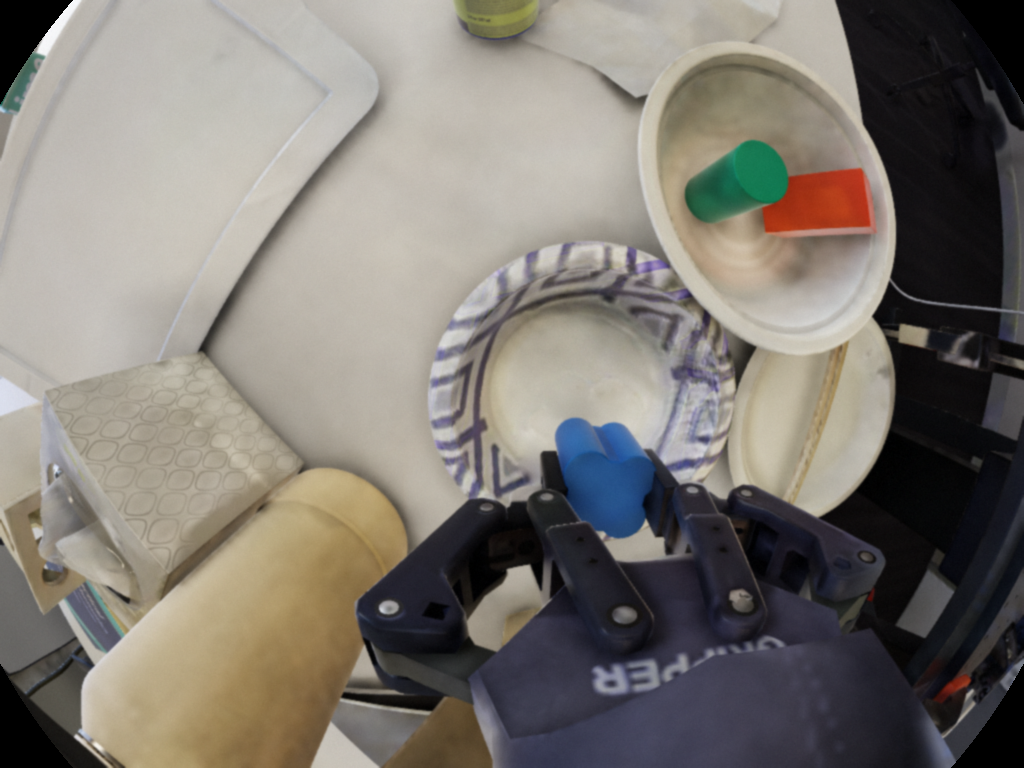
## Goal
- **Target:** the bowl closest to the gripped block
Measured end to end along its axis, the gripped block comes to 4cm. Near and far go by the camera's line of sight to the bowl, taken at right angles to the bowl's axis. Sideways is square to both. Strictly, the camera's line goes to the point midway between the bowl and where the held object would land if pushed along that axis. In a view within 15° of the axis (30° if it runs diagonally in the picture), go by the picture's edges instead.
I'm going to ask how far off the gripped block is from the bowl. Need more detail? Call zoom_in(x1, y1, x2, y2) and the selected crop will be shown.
zoom_in(340, 140, 850, 650)
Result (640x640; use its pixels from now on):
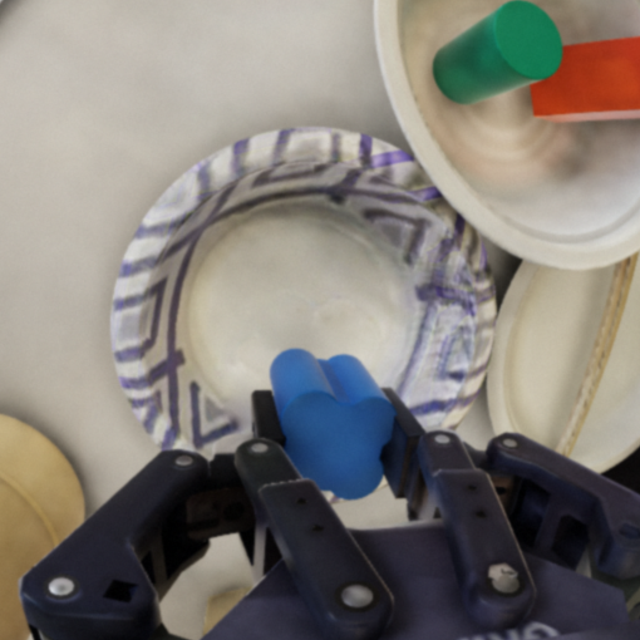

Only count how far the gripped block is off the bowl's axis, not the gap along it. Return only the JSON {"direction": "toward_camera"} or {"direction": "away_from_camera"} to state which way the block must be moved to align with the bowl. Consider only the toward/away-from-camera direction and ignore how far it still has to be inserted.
{"direction": "toward_camera"}

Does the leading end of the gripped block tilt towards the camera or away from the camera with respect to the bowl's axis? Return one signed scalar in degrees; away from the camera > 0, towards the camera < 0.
-0.8

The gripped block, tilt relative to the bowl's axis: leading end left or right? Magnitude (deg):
Left, 0.8°

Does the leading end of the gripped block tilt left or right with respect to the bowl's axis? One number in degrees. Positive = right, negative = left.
-0.8
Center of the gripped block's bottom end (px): x=314, y=397
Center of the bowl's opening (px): x=316, y=340
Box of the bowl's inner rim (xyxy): [141, 163, 473, 489]
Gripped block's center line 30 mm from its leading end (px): x=329, y=434
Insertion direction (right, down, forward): [0.04, -0.21, 0.98]
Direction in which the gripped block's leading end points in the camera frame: [0.02, -0.22, 0.98]
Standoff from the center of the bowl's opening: 2 mm
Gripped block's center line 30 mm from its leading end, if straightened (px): x=327, y=433
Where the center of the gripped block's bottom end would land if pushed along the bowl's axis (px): x=313, y=395
